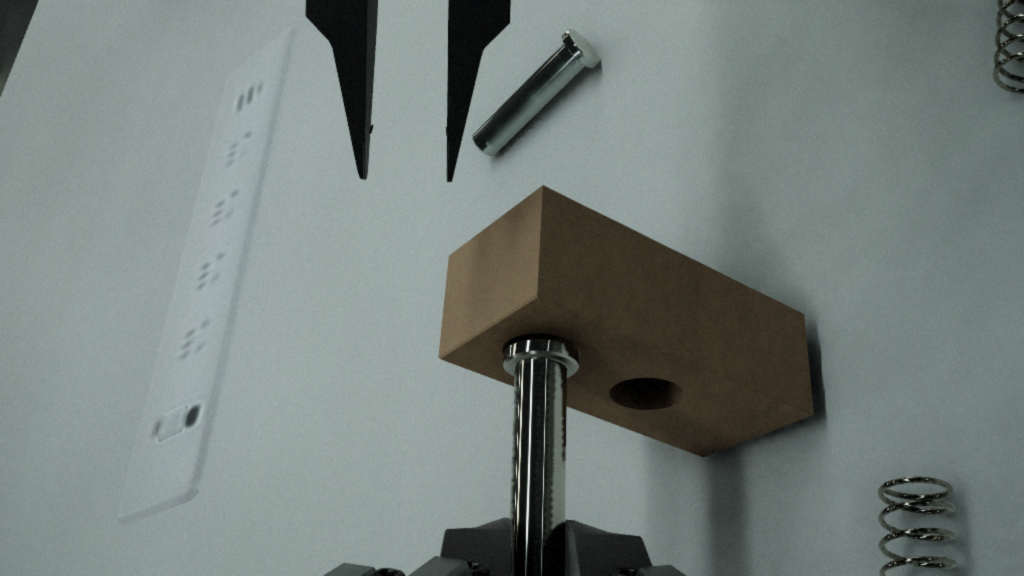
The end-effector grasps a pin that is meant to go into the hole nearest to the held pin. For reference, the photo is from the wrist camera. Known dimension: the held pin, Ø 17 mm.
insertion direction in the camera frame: [0.06, -0.85, 0.52]
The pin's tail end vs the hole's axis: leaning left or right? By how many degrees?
1° right
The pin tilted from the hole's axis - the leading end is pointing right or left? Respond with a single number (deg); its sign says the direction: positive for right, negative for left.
-1
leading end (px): x=541, y=353
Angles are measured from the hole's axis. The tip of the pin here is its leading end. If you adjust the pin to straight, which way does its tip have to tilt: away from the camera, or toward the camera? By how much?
Away from the camera, 4 degrees
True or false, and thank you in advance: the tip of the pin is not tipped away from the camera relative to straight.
True
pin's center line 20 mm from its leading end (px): x=539, y=437
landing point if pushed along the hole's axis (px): x=541, y=344
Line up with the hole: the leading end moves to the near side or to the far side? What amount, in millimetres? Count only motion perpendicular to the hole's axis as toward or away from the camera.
3.9 mm to the far side
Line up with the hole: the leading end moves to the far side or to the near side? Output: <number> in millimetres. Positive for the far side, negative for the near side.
3.9
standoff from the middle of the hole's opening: 2.4 mm
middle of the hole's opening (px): x=541, y=352
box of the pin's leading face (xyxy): [503, 337, 578, 368]
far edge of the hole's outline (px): x=540, y=370
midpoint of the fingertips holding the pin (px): x=537, y=531
